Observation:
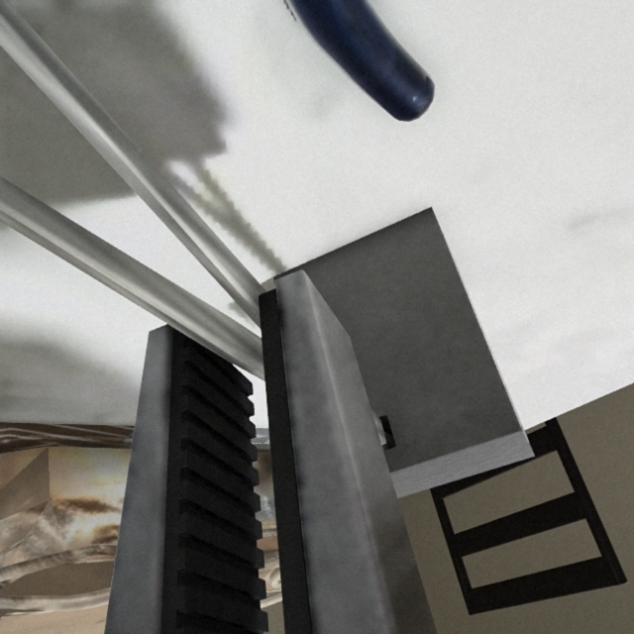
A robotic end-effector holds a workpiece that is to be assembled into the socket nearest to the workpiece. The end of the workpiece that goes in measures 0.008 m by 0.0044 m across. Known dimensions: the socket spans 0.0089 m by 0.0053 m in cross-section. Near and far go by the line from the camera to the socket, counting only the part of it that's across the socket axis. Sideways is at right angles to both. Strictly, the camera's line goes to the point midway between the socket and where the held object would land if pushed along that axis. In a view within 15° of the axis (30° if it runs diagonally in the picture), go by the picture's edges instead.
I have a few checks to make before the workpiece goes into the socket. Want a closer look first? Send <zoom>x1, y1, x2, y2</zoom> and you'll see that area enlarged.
<zoom>340, 370, 440, 470</zoom>
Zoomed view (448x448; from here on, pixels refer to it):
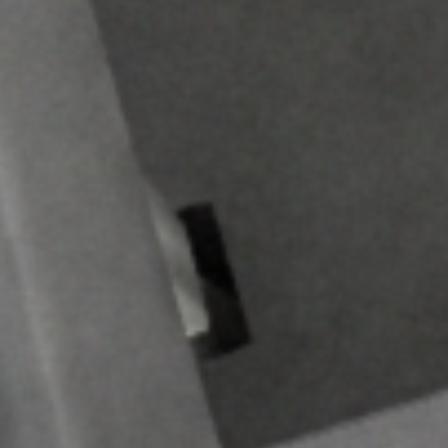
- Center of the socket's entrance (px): (189, 284)
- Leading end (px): (176, 285)
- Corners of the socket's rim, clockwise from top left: (128, 227), (210, 197), (253, 344), (168, 373)
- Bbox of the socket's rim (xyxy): [128, 197, 253, 373]
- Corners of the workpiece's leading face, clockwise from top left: (142, 237), (183, 223), (211, 334), (169, 348)
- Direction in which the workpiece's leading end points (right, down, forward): [0.41, 0.42, 0.81]
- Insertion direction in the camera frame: [0.40, 0.35, 0.85]
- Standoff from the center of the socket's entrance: 0.24 cm
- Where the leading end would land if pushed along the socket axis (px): (188, 292)
